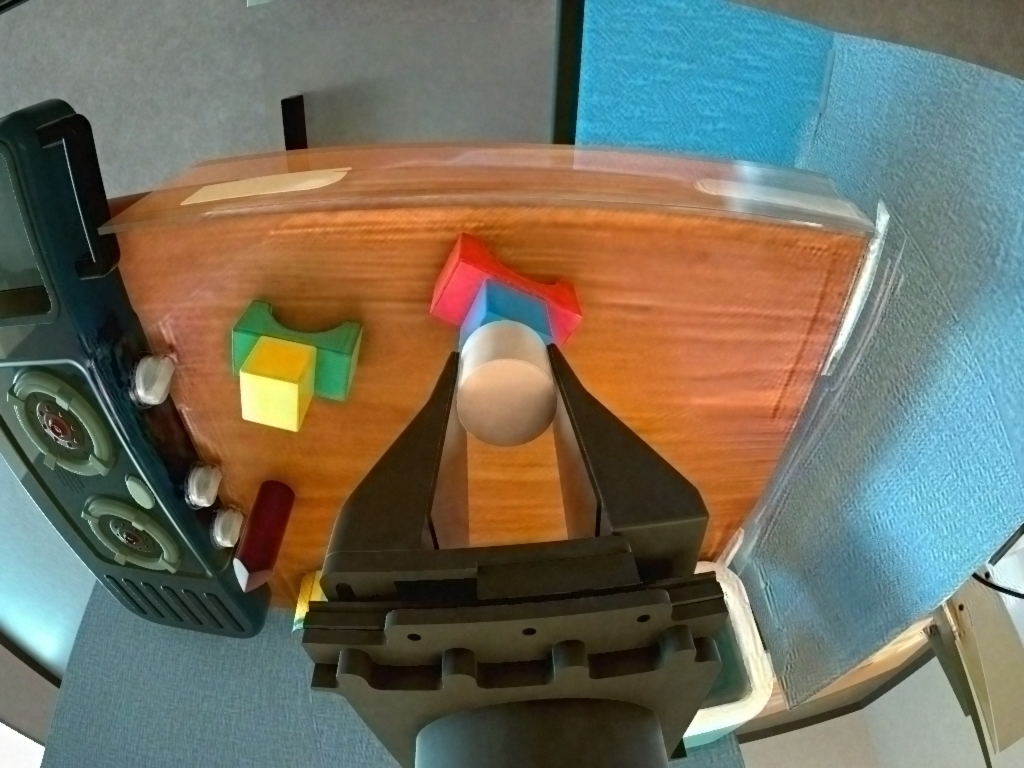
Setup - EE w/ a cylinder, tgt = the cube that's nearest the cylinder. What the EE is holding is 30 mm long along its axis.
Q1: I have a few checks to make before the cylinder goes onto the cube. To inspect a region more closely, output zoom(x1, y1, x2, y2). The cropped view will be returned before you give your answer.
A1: zoom(320, 160, 620, 460)
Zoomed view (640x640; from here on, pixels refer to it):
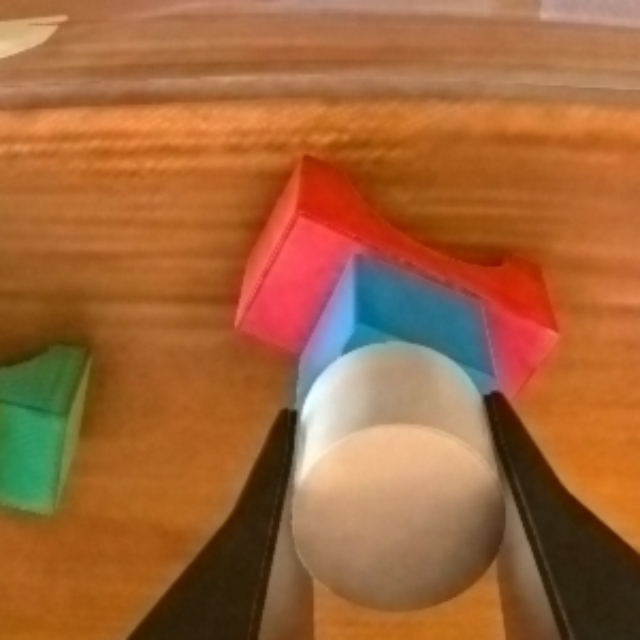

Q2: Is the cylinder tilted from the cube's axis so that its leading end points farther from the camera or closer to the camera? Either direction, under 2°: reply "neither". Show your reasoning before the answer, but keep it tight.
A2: If it were straight, the cylinder would be seen about 35° from end-on
It's seen about 25° from end-on
Its back end leans 35 - 25 = 10° closer to the camera, so its leading end points farther from the camera
Answer: farther

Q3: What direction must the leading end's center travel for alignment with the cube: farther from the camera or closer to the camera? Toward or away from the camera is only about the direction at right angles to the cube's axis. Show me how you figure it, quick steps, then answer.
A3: Leading end at (393, 427), cube at (394, 413)
Gap along the axis ≈ 27.5 mm
Pushed straight on, it lands at (389, 336)
Its miss has a component of 76.7 px closer to the camera
Scale that way ≈ 4.7 px/mm
Offset = 76.7 / 4.7 = 16.3 mm
Answer: farther
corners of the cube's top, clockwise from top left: (356, 320), (502, 379), (427, 496), (290, 445)
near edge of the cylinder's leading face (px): (389, 340)
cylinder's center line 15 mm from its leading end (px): (395, 471)
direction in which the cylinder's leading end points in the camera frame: [-0.04, -0.46, 0.89]
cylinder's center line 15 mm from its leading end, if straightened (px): (395, 487)
